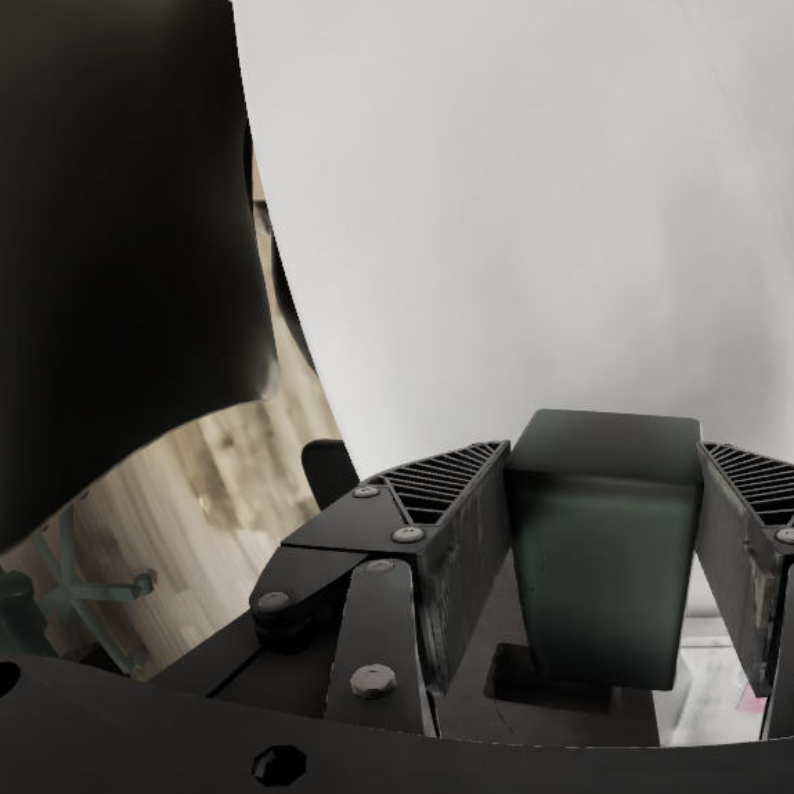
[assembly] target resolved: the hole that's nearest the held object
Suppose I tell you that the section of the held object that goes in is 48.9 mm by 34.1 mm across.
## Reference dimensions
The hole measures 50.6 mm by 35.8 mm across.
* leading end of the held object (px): (609, 650)
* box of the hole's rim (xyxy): [481, 641, 622, 716]
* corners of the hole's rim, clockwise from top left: (497, 641), (618, 658), (622, 716), (481, 697)
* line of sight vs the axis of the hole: 51°
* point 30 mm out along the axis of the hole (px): (565, 613)
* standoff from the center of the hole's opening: 20 mm
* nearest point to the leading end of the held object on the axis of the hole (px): (561, 637)
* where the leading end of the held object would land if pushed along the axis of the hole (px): (600, 690)
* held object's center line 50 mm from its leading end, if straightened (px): (635, 524)
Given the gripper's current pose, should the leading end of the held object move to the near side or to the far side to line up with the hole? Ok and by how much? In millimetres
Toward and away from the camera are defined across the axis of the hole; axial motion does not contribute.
far side, 2 mm
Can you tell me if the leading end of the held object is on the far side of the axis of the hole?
no
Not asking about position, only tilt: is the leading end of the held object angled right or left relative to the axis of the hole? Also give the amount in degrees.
right, 8°
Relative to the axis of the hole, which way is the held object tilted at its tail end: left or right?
left
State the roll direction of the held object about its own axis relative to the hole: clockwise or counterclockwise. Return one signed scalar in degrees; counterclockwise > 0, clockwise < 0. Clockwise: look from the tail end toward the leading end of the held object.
-7
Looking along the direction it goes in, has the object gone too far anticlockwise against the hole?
No
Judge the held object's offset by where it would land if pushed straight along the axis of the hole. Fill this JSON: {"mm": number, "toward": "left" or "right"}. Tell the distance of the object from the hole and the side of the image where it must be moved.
{"mm": 18, "toward": "left"}
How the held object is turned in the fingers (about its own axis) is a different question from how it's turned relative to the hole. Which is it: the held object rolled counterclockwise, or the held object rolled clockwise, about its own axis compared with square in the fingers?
clockwise
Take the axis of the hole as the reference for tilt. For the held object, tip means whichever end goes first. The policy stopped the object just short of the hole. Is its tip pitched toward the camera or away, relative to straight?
Its tip is pitched away from the camera.
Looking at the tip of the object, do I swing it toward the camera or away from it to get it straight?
Toward
